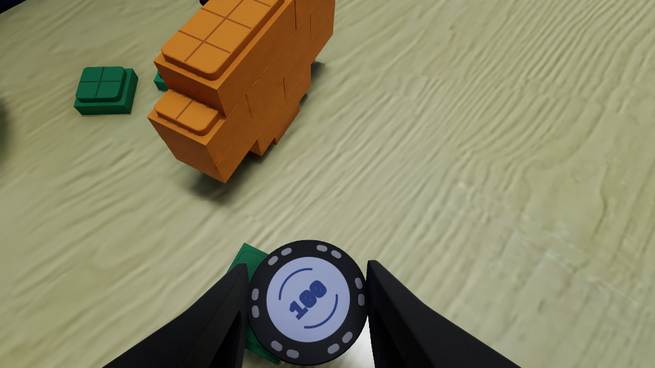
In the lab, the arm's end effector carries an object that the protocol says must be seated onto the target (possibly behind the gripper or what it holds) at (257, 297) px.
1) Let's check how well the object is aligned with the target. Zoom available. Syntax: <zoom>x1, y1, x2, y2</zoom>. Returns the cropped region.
<zoom>140, 48, 460, 368</zoom>
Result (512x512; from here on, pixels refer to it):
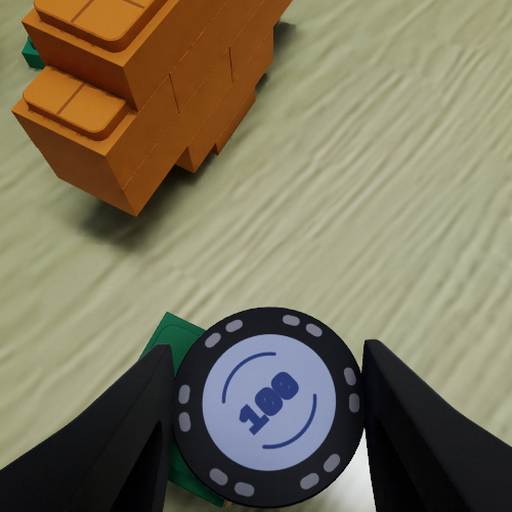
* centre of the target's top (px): [188, 399]
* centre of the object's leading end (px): [269, 402]
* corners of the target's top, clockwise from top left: [166, 318], [271, 369], [213, 490], [100, 431]
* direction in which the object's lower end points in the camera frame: [-0.04, 0.50, 0.86]
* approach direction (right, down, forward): [-0.04, 0.43, 0.90]
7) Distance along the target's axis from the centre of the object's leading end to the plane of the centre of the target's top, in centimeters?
Hard to tell from nearly end-on: probably 0.00 to 1.30 cm. A side view would help.
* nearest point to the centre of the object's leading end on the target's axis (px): [185, 396]
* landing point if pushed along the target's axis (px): [269, 405]
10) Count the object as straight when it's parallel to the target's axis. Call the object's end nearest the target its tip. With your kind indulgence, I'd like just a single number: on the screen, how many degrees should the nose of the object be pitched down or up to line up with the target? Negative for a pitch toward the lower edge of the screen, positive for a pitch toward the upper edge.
+5°
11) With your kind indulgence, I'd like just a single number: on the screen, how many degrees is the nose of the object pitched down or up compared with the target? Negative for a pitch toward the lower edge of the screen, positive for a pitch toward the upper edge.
-5°
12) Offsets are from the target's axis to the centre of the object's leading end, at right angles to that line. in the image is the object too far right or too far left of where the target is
too far right
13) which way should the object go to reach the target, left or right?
left
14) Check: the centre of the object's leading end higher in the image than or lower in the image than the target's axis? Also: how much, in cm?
lower, 0.11 cm
